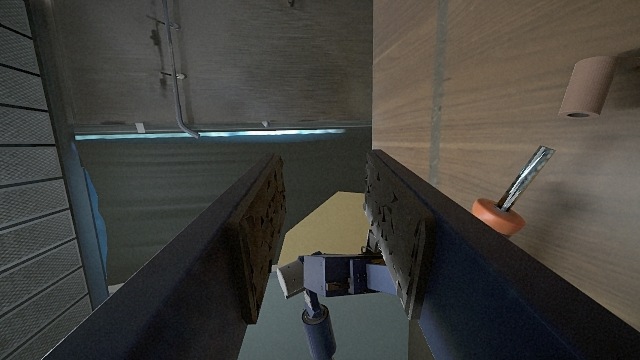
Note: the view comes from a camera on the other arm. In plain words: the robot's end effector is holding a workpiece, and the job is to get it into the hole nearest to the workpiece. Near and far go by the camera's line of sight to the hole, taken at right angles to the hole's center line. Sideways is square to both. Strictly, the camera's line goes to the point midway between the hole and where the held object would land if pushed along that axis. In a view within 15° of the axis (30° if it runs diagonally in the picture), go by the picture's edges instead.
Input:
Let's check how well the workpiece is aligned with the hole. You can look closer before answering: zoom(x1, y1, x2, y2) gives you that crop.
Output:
zoom(510, 80, 610, 180)
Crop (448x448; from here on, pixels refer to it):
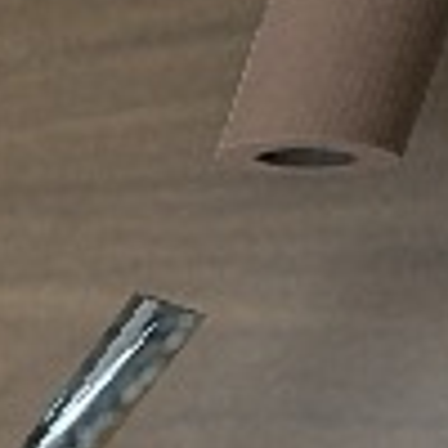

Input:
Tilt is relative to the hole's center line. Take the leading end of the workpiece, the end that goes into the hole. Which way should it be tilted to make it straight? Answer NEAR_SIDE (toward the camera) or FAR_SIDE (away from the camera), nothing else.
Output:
FAR_SIDE

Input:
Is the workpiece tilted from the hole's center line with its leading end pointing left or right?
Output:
right

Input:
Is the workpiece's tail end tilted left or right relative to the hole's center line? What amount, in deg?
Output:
left, 16°

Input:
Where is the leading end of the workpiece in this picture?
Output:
[170, 303]

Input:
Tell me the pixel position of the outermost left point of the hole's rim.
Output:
[256, 157]

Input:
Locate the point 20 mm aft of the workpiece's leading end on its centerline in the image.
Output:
[78, 425]

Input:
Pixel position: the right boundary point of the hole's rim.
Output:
[354, 159]

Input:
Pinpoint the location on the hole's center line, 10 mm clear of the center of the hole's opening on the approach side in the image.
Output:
[278, 231]

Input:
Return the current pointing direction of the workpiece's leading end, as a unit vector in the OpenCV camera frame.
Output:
[0.26, -0.86, -0.44]

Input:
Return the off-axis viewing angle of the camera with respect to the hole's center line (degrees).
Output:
75°

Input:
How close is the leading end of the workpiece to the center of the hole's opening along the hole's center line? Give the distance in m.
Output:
0.0214 m

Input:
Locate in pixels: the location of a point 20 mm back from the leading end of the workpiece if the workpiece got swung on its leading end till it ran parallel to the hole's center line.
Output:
[123, 439]

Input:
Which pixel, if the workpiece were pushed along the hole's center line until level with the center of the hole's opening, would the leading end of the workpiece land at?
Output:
[222, 153]
